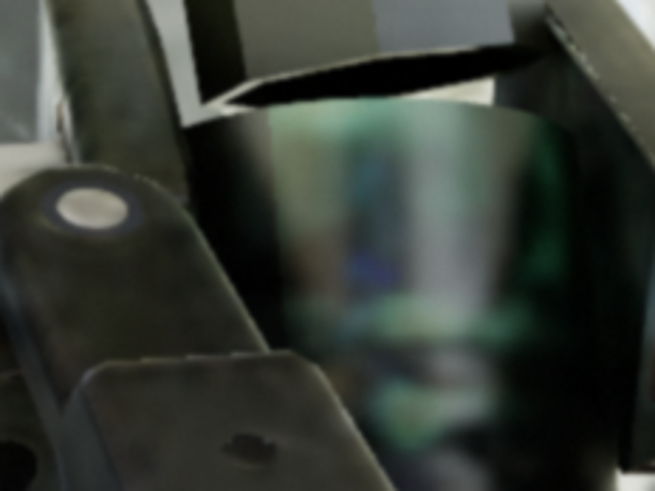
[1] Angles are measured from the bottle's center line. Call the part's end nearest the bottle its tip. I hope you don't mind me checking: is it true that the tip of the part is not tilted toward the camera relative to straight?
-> Yes
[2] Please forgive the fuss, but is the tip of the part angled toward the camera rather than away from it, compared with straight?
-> No
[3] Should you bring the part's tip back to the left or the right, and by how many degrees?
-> The left, 5°
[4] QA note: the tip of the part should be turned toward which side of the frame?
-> Left
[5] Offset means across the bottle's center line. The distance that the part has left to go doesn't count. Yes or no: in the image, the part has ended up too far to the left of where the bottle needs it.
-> Yes
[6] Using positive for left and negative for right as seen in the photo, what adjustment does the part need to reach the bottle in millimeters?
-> -2.6 mm
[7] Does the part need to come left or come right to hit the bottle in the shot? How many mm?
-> Right, 2.6 mm
